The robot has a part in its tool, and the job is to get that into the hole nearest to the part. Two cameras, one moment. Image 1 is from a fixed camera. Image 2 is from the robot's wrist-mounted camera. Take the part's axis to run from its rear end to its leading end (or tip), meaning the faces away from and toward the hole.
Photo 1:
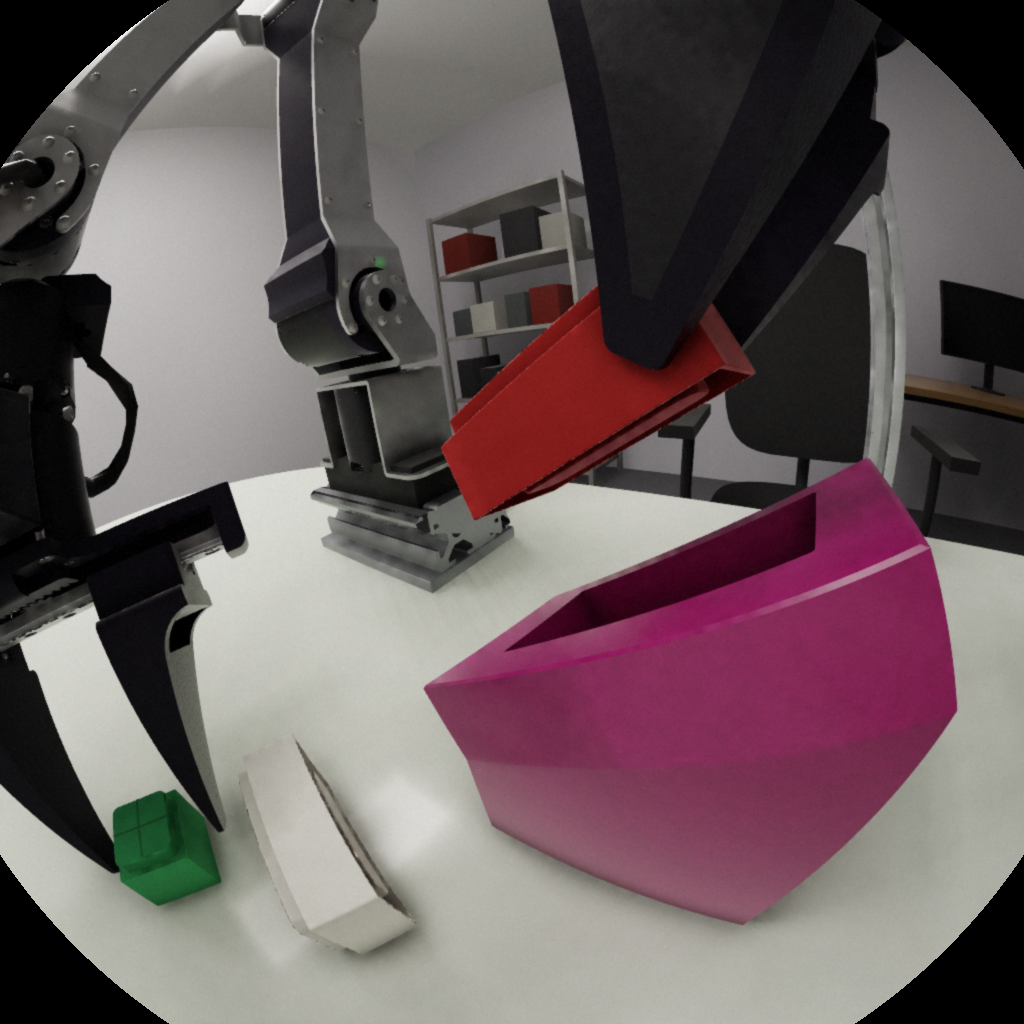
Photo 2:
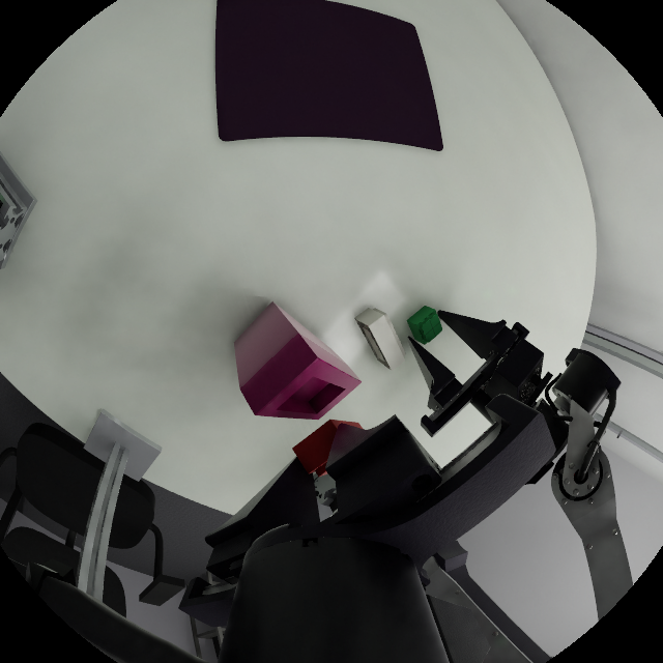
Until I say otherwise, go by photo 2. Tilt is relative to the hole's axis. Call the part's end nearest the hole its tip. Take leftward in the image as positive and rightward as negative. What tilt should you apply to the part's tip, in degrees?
2°
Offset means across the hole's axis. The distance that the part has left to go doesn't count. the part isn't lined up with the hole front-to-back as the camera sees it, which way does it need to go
forward, toward the camera
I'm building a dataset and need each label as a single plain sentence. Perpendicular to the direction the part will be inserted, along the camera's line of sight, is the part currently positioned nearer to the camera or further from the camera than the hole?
It is positioned further from the camera.
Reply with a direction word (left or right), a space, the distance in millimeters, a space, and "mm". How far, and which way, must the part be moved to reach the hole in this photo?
right 7.1 mm
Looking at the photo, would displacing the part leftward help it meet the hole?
No
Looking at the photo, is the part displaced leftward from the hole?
Yes
